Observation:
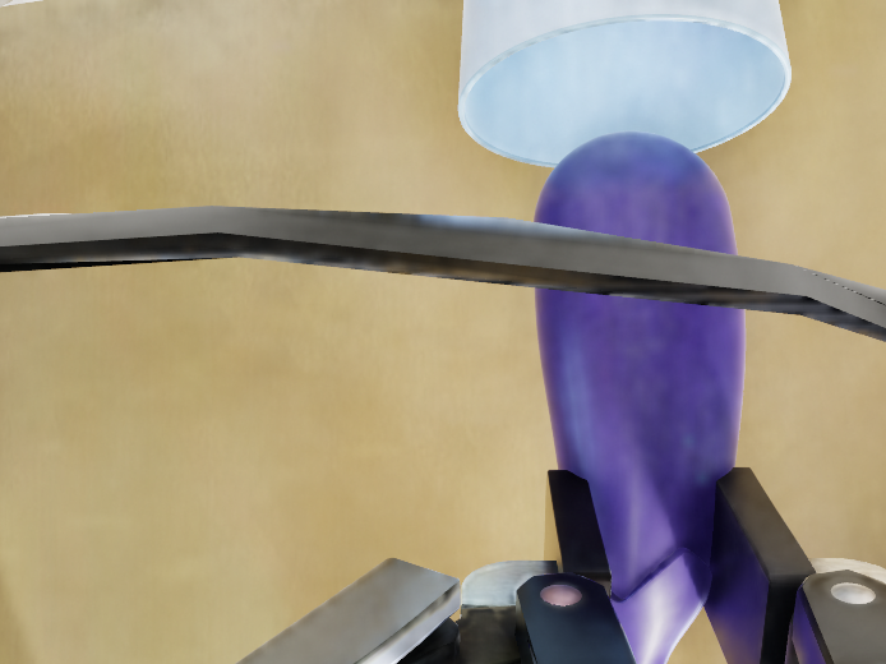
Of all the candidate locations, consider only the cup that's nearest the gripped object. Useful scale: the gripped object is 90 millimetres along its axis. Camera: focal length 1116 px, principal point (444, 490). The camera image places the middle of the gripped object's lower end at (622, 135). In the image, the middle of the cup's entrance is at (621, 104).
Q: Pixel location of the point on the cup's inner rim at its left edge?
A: (466, 121)
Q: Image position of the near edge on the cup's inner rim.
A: (616, 23)
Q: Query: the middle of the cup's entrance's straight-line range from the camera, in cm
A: 17.7 cm
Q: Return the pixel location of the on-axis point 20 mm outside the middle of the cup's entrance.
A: (628, 234)
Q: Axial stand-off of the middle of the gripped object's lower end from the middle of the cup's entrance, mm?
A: 1.8 mm
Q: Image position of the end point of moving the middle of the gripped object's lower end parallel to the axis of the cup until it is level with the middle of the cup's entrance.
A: (621, 124)
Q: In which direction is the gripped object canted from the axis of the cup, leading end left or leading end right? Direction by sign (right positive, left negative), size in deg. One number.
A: -1
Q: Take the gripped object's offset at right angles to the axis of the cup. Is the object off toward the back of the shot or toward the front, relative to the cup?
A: Toward the back
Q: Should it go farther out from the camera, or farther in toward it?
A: Farther in toward the camera, 7.0 mm.
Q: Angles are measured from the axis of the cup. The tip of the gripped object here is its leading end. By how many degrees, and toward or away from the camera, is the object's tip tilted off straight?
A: 5 degrees, toward the camera.
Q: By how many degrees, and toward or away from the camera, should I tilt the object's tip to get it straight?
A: 5 degrees, away from the camera.
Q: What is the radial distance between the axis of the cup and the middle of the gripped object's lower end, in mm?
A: 7.0 mm
